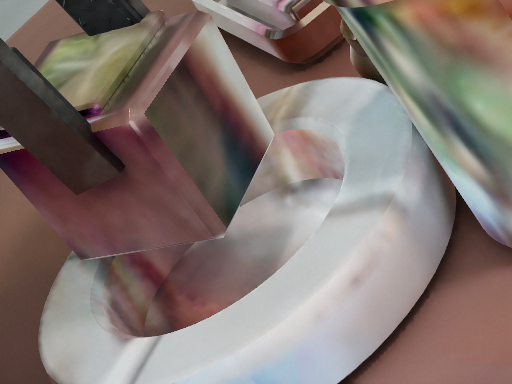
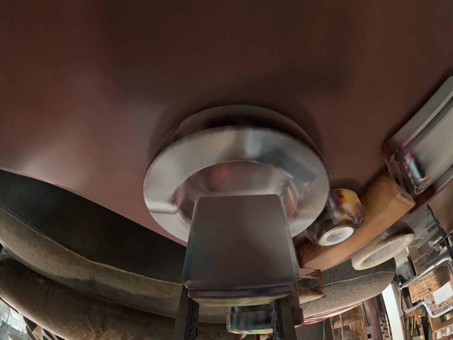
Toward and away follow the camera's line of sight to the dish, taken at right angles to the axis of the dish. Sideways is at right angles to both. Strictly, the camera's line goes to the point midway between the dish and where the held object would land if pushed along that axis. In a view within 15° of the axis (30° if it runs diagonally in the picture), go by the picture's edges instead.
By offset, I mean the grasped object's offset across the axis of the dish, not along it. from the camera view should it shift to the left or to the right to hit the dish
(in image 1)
to the right
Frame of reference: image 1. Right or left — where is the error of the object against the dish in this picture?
Left
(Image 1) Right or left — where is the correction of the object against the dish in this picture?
Right
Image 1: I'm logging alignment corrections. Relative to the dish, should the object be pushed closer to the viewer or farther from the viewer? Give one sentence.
It should be pushed closer to the viewer.
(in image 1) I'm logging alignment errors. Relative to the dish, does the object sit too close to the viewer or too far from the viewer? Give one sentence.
It sits too far from the viewer.
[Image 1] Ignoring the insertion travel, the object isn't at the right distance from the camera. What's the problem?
It's too far from the camera.
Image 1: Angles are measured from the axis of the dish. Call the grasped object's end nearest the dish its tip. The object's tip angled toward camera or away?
away
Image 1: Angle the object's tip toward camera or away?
toward
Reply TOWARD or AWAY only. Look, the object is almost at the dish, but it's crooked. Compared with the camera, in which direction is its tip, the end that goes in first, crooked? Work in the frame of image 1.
AWAY
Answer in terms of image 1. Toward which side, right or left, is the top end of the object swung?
right
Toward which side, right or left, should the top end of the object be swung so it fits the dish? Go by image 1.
left
